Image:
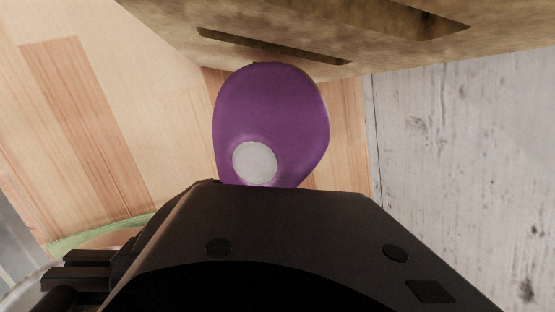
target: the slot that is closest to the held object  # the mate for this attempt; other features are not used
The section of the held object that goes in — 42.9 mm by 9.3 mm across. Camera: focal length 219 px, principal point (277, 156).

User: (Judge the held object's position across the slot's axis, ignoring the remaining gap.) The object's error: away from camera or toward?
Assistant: Away from the camera.

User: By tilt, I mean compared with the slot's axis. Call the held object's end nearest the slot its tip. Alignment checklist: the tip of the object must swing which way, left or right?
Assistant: right

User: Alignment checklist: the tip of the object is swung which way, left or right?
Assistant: left

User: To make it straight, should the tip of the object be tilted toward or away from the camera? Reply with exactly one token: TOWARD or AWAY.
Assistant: AWAY
